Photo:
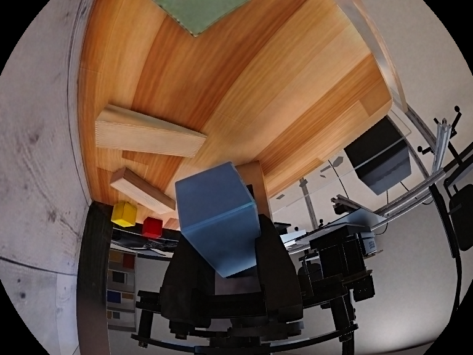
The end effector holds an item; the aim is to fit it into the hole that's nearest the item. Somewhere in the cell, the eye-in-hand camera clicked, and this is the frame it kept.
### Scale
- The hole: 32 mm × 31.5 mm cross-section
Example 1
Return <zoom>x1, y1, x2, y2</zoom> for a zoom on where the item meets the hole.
<zoom>170, 130, 330, 290</zoom>
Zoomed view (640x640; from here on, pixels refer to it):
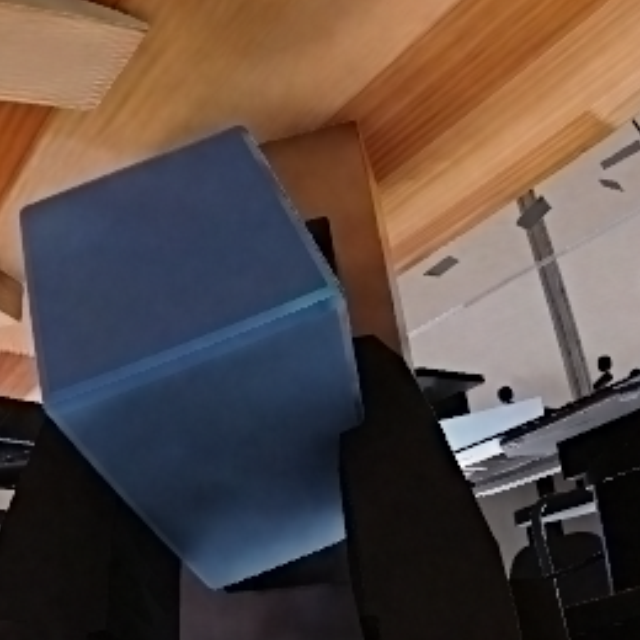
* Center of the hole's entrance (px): (292, 508)
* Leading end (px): (265, 485)
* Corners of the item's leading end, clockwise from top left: (163, 445), (313, 385), (382, 524), (212, 593)
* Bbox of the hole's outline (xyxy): [213, 419, 381, 593]
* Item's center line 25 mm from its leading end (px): (232, 417)
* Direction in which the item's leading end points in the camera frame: [0.18, 0.71, 0.68]
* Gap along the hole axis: 24.1 mm
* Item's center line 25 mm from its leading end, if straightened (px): (212, 458)
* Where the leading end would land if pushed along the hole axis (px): (301, 501)
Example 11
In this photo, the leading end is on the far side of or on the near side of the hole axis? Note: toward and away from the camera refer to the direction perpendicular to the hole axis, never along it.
Near side
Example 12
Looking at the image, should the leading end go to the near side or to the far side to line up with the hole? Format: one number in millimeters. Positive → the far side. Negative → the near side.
1.0
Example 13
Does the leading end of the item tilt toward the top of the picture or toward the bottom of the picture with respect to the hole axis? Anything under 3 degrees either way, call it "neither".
Down
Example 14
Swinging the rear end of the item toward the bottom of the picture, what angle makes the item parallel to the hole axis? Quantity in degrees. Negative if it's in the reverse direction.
15
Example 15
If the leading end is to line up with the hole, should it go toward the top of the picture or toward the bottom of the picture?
Down
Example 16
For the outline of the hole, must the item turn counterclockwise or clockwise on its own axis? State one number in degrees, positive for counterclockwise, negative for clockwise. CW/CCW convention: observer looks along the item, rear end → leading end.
-18
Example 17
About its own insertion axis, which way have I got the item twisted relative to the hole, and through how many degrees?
Counterclockwise, through 18 degrees.
